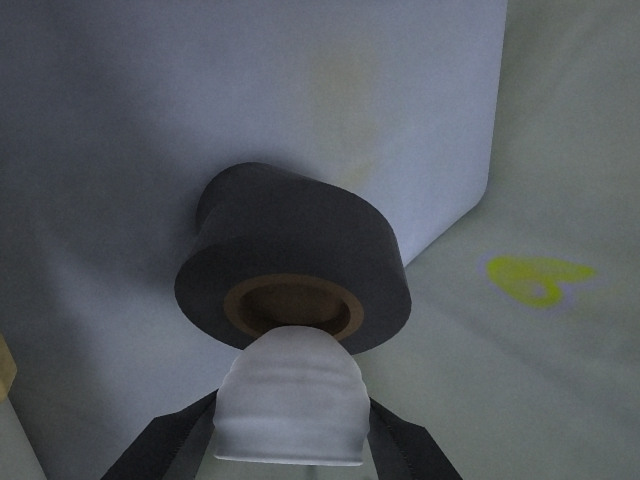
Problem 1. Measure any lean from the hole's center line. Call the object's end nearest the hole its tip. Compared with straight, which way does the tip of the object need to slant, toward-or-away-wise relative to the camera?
Away from the camera
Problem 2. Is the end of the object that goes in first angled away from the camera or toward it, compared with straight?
toward
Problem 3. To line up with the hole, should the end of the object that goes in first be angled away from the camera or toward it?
away
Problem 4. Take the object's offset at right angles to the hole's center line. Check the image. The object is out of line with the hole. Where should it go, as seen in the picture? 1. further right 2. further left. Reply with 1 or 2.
2
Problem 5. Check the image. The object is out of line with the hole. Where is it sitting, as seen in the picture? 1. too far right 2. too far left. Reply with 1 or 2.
1
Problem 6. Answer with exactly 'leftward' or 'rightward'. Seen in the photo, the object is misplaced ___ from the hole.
rightward
